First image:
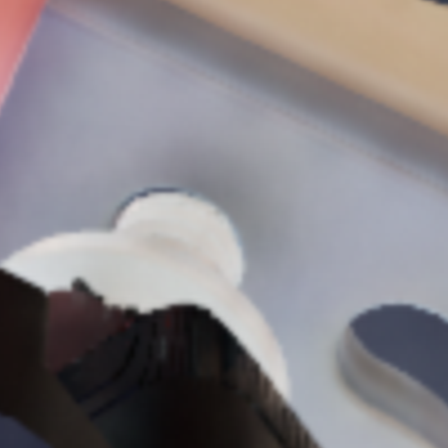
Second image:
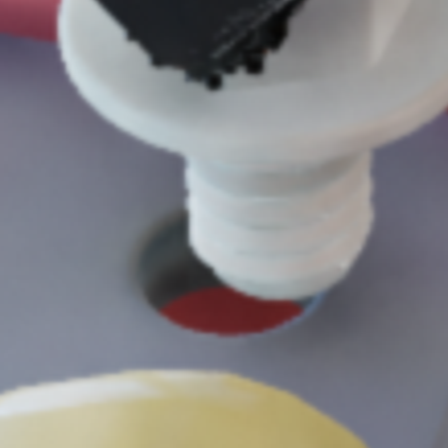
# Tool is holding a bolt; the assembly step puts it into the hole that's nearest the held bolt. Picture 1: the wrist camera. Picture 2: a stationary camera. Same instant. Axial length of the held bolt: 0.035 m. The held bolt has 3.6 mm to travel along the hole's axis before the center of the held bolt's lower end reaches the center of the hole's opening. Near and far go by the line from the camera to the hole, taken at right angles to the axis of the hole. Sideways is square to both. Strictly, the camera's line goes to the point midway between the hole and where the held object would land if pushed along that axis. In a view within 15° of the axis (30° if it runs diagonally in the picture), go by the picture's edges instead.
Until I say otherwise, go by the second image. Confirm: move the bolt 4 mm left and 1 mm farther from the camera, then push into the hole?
Yes. It's already straight, so go ahead.
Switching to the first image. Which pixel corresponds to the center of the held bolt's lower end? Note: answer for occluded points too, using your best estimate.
(179, 237)
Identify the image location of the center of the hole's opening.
(172, 247)
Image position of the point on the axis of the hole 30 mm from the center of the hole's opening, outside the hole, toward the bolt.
(100, 418)
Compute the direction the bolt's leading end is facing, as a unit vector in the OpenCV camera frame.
[0.20, -0.39, 0.90]
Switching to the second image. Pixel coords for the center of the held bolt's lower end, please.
(282, 247)
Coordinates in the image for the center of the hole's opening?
(230, 269)
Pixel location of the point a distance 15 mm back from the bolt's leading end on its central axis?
(276, 107)
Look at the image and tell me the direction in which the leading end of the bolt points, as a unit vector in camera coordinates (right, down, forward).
[0.09, 0.80, 0.59]
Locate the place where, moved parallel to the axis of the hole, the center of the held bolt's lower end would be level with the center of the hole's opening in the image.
(283, 280)
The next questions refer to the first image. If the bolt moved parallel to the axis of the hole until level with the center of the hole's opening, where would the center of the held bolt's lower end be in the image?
(187, 219)
